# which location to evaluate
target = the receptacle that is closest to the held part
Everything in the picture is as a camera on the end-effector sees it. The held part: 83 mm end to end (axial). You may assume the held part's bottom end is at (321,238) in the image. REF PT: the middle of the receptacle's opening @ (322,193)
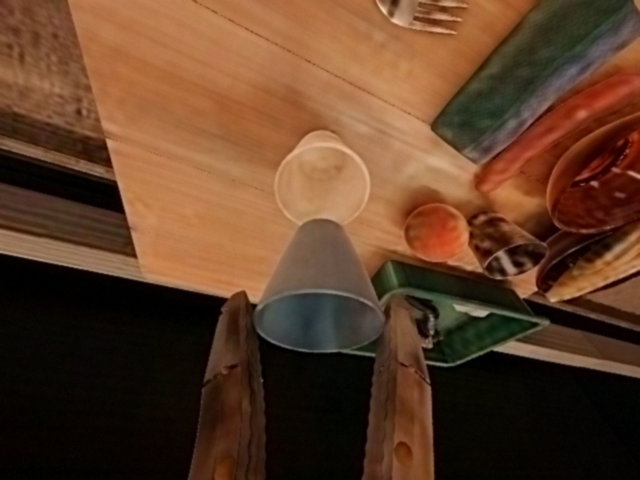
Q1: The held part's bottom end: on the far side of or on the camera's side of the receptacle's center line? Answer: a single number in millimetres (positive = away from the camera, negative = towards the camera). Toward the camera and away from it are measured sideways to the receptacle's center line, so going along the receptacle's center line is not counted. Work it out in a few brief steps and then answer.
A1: Leading end at (321,238), receptacle at (322,193)
Gap along the axis ≈ 32.5 mm
Pushed straight in, it lands at (320,217)
Its miss has a component of 24.3 px away from the camera
Scale that way ≈ 0.87 px/mm
Offset = 24.3 / 0.87 = 27.9 mm
=> +27.9
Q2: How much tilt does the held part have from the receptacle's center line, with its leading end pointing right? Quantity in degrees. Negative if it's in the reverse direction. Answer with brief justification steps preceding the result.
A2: Leading end at (321,238)
50 mm back along its center line: (319,284)
If it were straight, that would be at (321,284)
The difference has a component of 1.2 px left
At about 1.36 px/mm, that's 1.2 / 1.36 = 0.9 mm
Its tail end leans asin(0.9 / 50) = 1° that way, so its leading end points right
=> +1
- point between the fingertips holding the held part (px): (319,297)
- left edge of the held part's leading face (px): (294,238)
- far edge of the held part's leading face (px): (321,256)
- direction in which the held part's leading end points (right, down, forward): [0.02, -0.68, 0.74]
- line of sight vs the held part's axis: 42 degrees
